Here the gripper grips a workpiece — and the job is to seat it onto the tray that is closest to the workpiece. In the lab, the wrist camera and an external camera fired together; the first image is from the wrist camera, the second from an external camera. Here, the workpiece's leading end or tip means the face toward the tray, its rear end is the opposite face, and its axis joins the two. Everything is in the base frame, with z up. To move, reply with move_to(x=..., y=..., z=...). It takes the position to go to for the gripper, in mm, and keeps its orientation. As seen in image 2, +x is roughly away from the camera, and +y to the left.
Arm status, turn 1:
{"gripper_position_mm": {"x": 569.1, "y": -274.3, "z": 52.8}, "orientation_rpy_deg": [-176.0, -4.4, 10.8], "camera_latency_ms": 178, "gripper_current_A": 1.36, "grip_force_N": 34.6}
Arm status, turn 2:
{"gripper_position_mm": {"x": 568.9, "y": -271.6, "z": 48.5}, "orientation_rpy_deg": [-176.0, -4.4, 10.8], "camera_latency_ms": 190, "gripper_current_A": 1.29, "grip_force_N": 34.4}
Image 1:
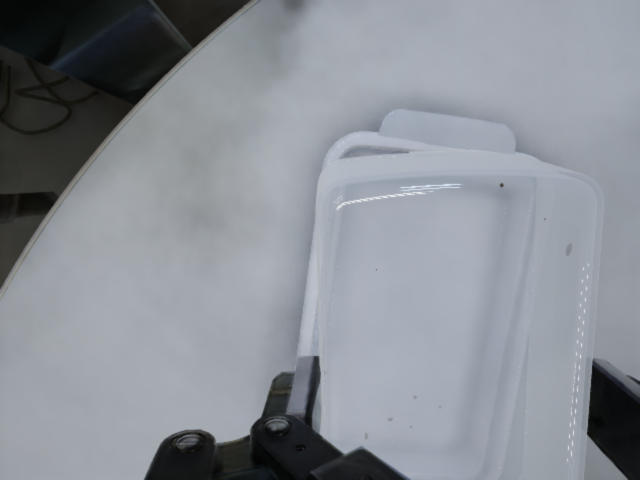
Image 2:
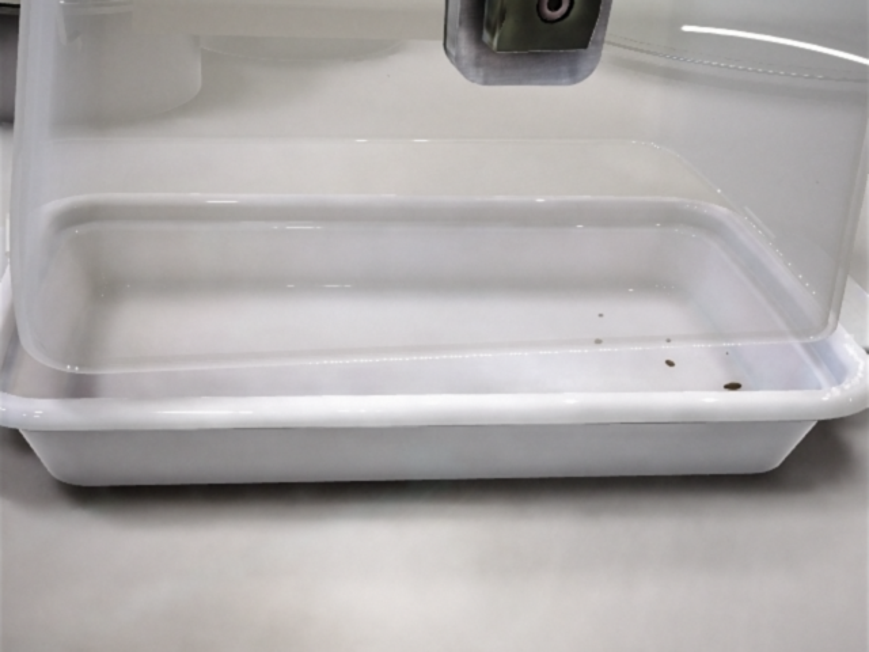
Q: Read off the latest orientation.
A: [-176.0, -4.4, 10.8]
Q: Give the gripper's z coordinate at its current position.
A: 48.5
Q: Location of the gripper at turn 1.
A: {"x": 569.1, "y": -274.3, "z": 52.8}
